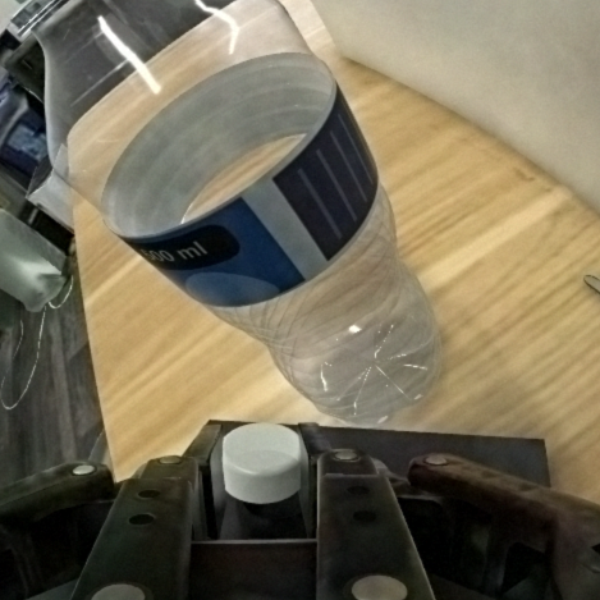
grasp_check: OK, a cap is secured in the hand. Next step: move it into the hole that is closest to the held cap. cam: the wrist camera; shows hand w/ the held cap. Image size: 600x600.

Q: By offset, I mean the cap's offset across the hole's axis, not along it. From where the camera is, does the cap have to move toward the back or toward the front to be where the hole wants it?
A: back
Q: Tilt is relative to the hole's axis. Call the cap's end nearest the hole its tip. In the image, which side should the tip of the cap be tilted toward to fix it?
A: Right
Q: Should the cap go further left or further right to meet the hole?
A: right
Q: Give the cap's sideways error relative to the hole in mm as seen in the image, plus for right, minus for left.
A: -4 mm
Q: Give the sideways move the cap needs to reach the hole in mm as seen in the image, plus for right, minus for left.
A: +4 mm
